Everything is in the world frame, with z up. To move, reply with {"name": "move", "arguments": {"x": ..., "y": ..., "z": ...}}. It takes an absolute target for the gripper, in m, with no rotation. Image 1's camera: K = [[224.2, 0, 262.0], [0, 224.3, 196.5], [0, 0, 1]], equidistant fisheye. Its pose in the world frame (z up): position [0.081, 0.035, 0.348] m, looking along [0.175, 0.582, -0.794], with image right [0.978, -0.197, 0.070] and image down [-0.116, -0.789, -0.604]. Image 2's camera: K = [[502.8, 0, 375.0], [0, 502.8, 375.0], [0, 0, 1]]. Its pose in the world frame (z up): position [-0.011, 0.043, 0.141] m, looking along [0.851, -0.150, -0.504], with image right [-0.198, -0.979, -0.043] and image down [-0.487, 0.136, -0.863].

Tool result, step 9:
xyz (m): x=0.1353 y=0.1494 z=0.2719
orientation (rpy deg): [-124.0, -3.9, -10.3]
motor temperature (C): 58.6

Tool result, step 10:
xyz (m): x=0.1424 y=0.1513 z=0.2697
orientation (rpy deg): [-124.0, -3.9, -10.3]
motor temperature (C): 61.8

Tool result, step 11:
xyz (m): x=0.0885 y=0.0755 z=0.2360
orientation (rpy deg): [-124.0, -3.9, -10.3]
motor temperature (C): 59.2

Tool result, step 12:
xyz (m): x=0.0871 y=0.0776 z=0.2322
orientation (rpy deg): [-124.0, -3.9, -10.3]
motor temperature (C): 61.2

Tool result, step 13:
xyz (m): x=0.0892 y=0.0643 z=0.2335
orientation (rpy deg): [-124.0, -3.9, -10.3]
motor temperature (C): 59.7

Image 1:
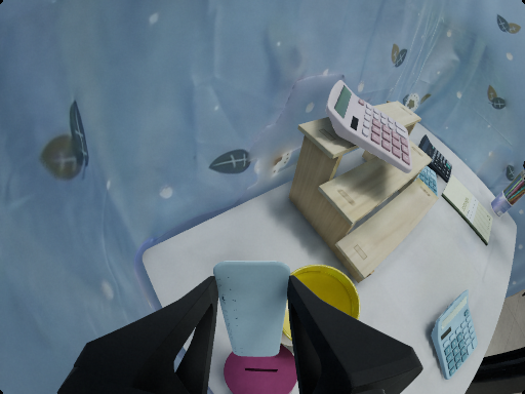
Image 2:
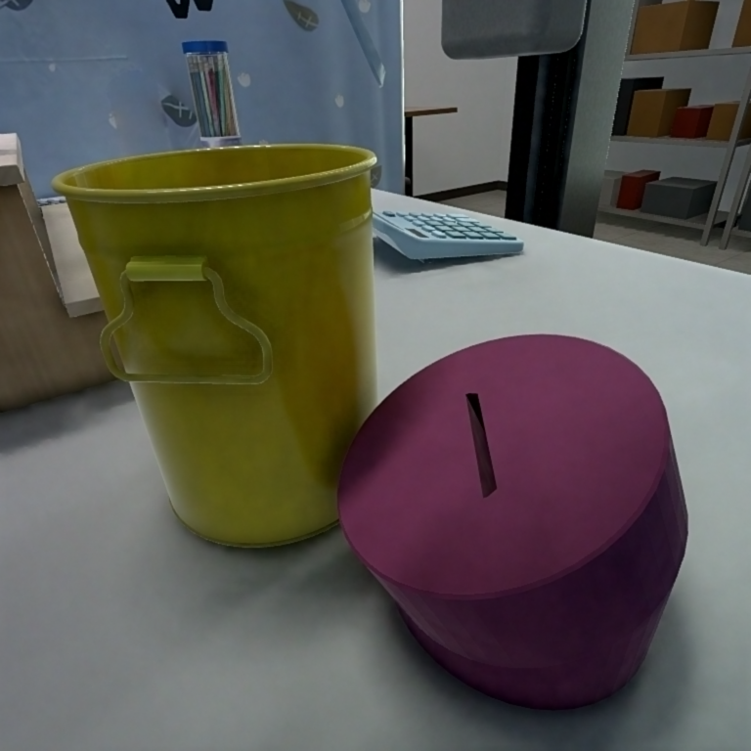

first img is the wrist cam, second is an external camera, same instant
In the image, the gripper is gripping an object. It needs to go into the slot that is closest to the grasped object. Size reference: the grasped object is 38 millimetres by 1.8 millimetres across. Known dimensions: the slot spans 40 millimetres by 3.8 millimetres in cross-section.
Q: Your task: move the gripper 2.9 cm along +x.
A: {"name": "move", "arguments": {"x": 0.1182, "y": 0.0643, "z": 0.2335}}
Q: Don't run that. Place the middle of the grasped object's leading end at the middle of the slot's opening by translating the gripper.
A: {"name": "move", "arguments": {"x": 0.0940, "y": 0.0394, "z": 0.1483}}
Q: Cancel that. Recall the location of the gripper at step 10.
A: x=0.1424 y=0.1513 z=0.2697
